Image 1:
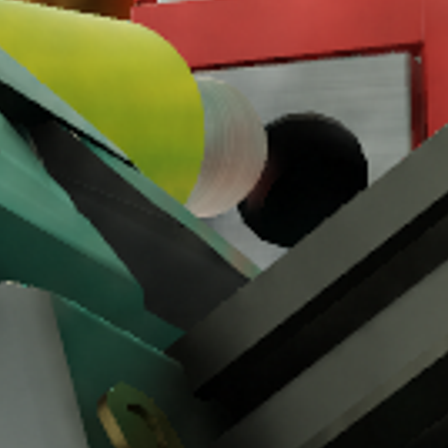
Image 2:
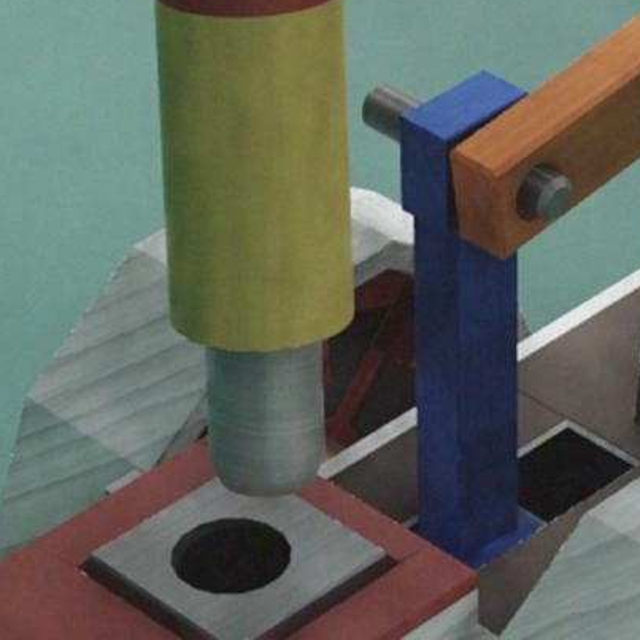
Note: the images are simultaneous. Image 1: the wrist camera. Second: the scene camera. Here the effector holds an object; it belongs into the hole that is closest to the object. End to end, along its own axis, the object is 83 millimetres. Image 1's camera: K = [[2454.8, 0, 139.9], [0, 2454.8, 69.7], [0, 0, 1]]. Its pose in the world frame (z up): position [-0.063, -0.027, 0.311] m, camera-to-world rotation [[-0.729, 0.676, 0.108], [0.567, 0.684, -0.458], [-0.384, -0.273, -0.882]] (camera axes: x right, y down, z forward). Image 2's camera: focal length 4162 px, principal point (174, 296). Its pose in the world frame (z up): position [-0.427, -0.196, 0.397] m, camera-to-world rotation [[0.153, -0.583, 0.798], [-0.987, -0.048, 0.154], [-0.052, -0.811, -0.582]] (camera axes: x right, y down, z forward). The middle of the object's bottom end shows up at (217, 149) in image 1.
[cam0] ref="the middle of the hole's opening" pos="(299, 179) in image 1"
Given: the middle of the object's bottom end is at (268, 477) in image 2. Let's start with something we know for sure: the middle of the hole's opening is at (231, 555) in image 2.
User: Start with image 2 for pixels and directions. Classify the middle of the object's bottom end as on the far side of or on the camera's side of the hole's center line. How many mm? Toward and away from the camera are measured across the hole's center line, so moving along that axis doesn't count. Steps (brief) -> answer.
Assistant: Image 2: leading end at (268, 477), hole at (231, 555)
Image 1: leading end at (217, 149), hole at (299, 179)
Let g be the gap along the axis, d the offset away from image 2's camera, and s the offset to the right in image 2
s ≈ 5.0 mm
In image 2 it looks 9.2 mm out along the axis: 0.77 g + 0.63 d = 9.2
In image 1 it looks 2.3 mm across the axis (down is positive): 1.0 d - 0.06 s = 2.3
Solving: g = 9.8 mm, d = 2.6 mm
=> 2.6 mm to the far side
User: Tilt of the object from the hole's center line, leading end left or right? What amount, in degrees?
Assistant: 1 deg left
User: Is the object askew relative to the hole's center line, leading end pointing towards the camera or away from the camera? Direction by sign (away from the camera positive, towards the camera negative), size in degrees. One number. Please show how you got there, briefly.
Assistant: Leading end at (268, 477)
50 mm back along its center line: (252, 86)
If it were straight, that would be at (251, 132)
The difference has a component of 56.3 px away from the camera
At about 4.75 px/mm, that's 56.3 / 4.75 = 11.9 mm
Its tail end leans asin(11.9 / 50) = 14° that way, so its leading end points towards the camera
=> -14
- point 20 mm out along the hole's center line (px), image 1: (232, 131)
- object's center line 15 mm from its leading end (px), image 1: (139, 140)
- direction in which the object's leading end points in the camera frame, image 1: [0.53, 0.08, 0.85]
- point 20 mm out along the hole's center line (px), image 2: (223, 425)
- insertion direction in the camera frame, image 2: [0.05, 0.81, 0.58]
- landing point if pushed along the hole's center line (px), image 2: (271, 540)
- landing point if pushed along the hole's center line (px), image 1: (250, 171)
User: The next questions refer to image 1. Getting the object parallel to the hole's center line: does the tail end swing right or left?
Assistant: right
